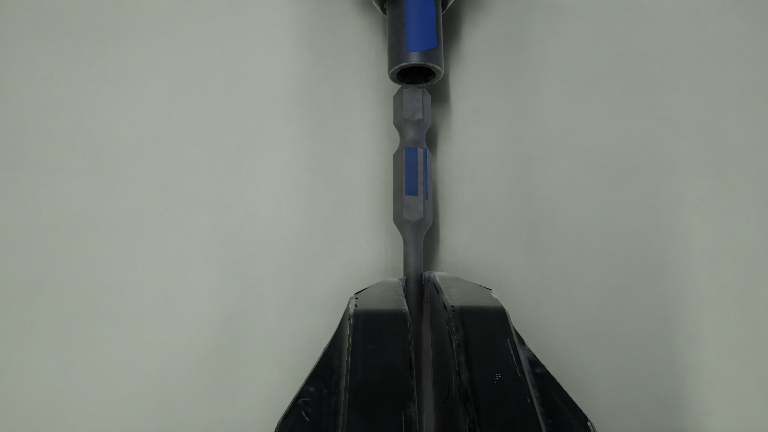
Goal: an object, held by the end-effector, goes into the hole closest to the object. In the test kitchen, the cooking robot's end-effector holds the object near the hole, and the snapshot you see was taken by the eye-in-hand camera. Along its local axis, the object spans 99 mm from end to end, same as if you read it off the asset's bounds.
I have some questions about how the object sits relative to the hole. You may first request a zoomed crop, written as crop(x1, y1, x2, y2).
crop(280, 20, 540, 280)
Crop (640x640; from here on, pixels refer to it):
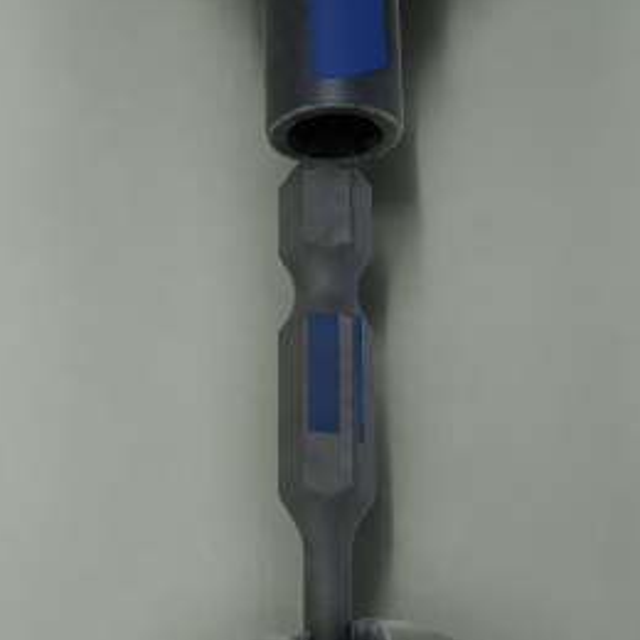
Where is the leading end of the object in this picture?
(324, 175)
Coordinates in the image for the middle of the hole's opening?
(334, 136)
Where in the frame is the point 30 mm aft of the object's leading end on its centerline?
(327, 560)
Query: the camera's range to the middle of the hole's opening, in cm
11.6 cm
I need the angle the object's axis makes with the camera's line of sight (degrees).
64.3°
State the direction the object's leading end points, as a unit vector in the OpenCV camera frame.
[0.00, -0.97, 0.25]
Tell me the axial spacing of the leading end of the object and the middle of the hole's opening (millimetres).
1.7 mm
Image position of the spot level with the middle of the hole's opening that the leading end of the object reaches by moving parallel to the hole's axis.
(324, 154)
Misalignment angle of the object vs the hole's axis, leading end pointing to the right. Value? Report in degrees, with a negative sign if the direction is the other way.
+1.0
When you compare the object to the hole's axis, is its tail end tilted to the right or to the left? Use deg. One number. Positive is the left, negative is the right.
+1.0
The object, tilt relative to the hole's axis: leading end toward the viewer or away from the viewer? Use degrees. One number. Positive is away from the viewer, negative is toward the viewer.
+1.5
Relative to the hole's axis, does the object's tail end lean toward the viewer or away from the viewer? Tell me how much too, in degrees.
Toward, 1.5°
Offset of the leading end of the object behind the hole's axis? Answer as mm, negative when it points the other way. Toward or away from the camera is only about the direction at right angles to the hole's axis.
+3.0
